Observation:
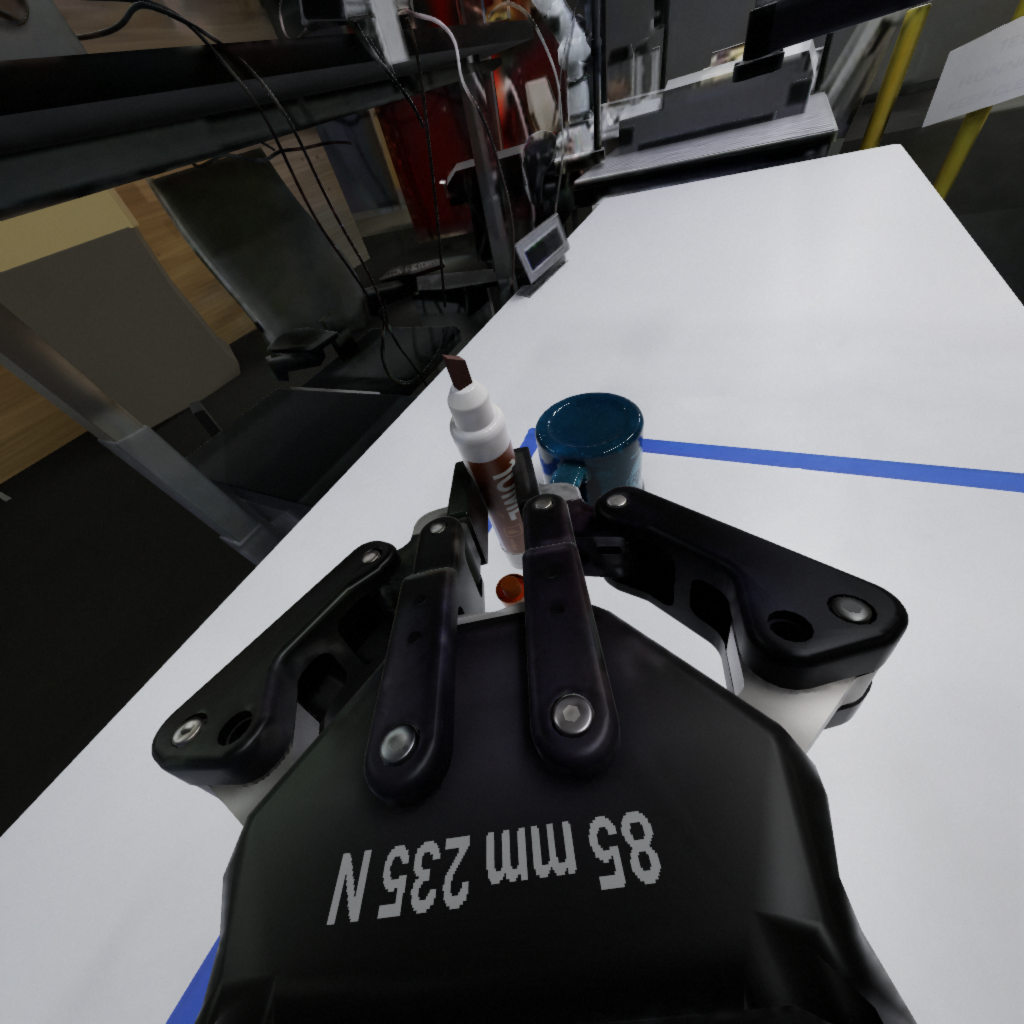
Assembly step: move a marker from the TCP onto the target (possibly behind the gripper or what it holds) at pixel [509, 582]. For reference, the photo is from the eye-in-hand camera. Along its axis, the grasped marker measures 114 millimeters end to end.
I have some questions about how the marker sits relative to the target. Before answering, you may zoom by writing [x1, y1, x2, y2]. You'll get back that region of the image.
[470, 480, 590, 600]
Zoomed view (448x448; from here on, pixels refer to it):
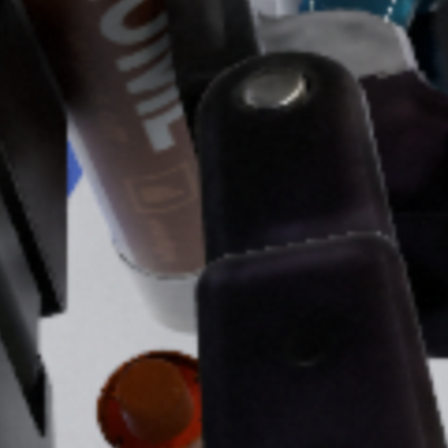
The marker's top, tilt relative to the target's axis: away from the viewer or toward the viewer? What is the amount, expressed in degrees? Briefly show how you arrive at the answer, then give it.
If it were straight, the marker would be seen about 37° from end-on
It's seen about 28° from end-on
Its top leans 37 - 28 = 9° toward the viewer, so its lower end points away from the viewer
Answer: 9° toward
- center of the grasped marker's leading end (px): (200, 274)
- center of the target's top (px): (147, 384)
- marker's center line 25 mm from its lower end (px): (167, 182)
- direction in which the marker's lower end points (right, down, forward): [0.19, 0.54, 0.82]
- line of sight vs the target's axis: 33°
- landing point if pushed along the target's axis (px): (232, 367)
